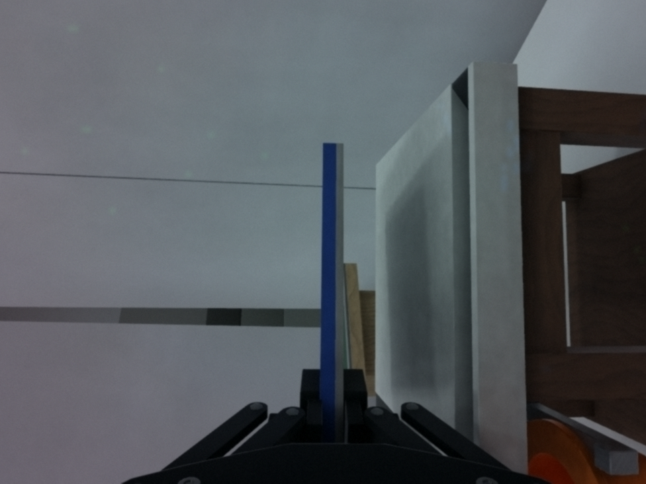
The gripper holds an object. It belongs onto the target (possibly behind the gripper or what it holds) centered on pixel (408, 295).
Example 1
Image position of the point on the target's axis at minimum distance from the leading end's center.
(336, 294)

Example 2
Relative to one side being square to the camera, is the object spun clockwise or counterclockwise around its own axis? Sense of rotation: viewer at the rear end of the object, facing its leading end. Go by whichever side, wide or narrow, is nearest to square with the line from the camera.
counterclockwise

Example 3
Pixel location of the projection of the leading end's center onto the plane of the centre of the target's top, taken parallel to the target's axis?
(412, 310)

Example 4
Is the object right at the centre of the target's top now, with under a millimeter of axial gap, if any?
no

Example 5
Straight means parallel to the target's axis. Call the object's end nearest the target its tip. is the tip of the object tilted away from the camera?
no

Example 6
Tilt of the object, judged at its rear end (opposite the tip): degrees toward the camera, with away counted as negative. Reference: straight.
-6°

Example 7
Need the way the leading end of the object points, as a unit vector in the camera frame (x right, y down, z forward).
[1.00, 0.01, 0.03]

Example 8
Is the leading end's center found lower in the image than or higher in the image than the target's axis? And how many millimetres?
lower, 6.4 mm

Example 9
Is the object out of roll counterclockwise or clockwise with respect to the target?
counterclockwise

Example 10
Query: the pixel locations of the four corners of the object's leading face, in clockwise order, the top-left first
(343, 143), (343, 478), (334, 431), (335, 220)

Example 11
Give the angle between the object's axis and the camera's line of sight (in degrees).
88°

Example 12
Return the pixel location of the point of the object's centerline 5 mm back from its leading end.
(325, 310)

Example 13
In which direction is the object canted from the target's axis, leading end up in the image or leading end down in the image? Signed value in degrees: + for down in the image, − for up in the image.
0

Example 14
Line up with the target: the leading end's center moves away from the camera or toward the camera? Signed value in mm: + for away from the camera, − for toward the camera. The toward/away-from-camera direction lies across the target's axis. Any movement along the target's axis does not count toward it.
5.7

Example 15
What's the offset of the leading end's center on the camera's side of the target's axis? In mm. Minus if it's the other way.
5.7
